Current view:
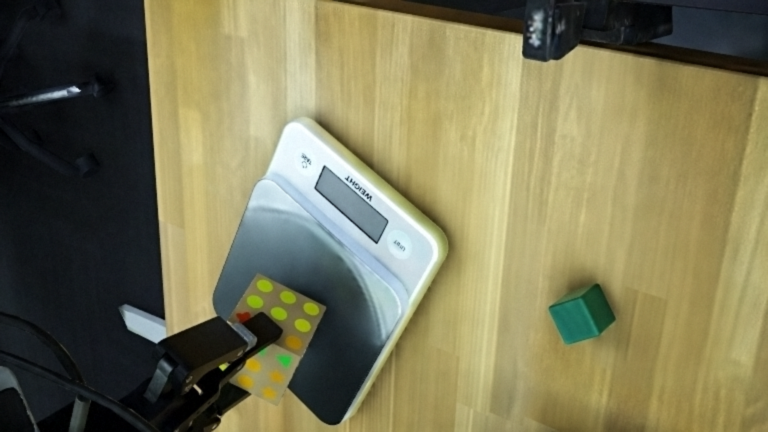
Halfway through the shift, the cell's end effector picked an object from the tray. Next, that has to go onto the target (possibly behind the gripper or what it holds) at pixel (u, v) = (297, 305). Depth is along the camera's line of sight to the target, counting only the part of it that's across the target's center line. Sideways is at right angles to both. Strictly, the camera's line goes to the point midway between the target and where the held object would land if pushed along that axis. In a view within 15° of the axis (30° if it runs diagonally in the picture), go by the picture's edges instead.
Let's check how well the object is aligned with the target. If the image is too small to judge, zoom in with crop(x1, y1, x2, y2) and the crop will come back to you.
crop(70, 2, 500, 432)
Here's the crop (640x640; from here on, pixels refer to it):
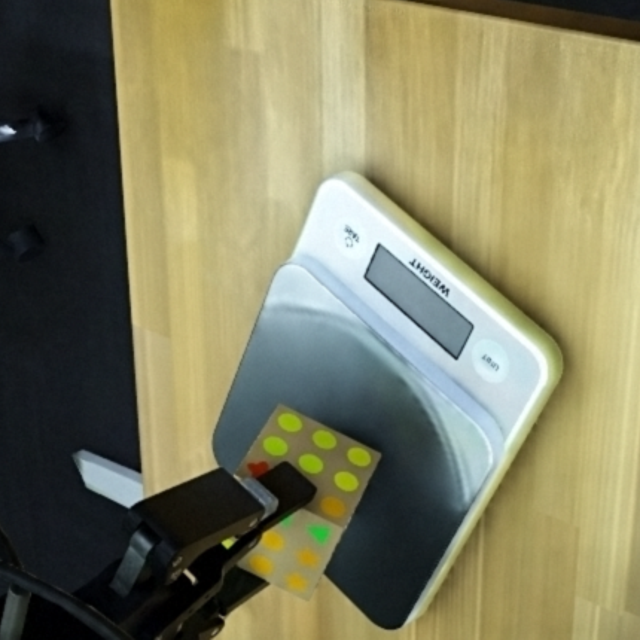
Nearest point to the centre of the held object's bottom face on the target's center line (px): (315, 464)
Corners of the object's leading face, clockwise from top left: (279, 402), (382, 453), (347, 525), (249, 477)
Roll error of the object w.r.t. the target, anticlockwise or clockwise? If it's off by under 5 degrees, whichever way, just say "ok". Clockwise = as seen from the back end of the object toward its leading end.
ok
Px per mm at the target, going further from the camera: 1.3
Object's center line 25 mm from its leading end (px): (296, 497)
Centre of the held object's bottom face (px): (314, 465)
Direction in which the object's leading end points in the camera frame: [0.26, -0.54, 0.80]
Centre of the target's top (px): (338, 452)
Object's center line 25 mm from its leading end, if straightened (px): (278, 485)
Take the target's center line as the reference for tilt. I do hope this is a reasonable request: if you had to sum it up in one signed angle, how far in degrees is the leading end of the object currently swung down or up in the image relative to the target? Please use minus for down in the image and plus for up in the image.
+22°
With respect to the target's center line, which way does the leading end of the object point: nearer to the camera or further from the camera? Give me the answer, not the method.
Further
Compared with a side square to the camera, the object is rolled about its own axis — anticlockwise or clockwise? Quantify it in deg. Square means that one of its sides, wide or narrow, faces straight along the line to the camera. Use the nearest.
4 degrees anticlockwise
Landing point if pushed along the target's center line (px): (337, 452)
